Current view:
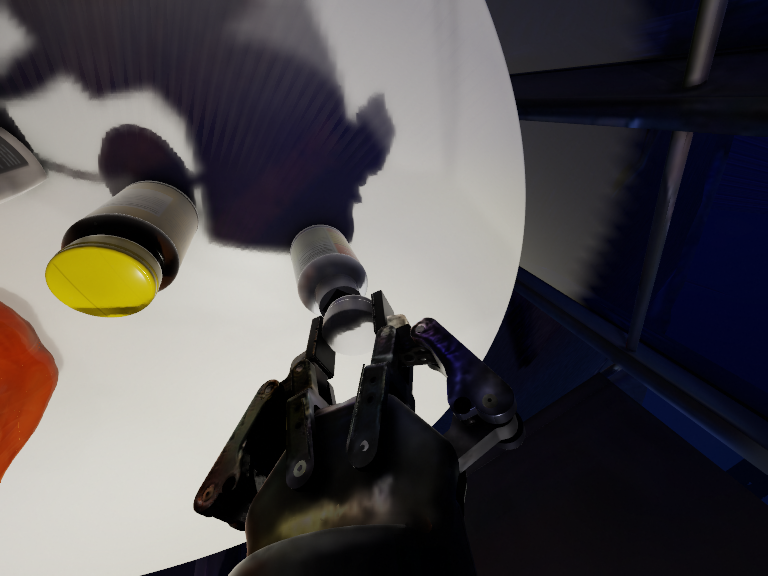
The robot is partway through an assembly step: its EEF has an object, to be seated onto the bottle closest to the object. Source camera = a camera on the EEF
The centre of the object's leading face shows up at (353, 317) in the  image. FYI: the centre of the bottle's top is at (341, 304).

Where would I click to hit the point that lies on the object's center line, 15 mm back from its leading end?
(353, 331)
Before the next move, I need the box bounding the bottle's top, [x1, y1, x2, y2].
[319, 286, 362, 322]
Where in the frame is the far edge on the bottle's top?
(347, 320)
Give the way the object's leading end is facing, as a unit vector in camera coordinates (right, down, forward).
[-0.08, -0.54, 0.83]
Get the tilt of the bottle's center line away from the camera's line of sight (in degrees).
38°
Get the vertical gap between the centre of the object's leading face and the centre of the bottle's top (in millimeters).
19.5 mm
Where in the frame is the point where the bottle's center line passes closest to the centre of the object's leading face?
(347, 321)
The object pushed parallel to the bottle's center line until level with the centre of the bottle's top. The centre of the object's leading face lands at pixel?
(346, 300)
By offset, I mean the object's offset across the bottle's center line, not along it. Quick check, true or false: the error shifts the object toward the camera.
True
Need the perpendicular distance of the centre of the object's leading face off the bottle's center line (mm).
4.9 mm
